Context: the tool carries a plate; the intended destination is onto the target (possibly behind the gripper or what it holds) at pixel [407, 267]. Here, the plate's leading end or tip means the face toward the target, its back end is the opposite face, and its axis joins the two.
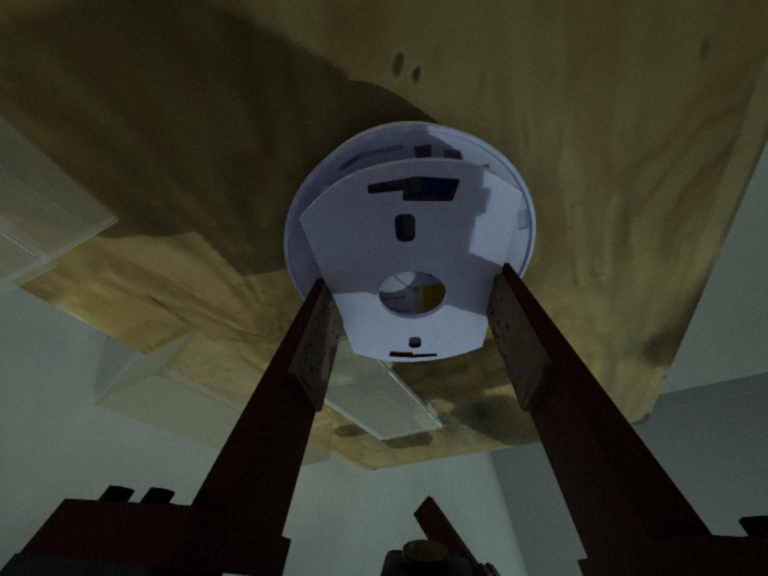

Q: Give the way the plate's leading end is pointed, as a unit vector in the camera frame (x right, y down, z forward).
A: [0.05, -0.70, 0.71]

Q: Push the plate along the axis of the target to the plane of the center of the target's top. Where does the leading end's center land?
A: [407, 275]

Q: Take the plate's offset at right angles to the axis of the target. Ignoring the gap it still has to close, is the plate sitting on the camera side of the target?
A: No

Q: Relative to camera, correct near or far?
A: Near

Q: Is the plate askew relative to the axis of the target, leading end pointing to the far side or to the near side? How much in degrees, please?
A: Near side, 5°

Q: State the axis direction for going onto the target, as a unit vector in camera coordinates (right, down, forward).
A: [-0.01, -0.63, 0.78]

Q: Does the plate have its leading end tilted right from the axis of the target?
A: Yes

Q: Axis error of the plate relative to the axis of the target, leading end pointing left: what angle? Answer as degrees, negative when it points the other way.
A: -4

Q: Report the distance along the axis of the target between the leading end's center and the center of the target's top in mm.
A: 12.1 mm
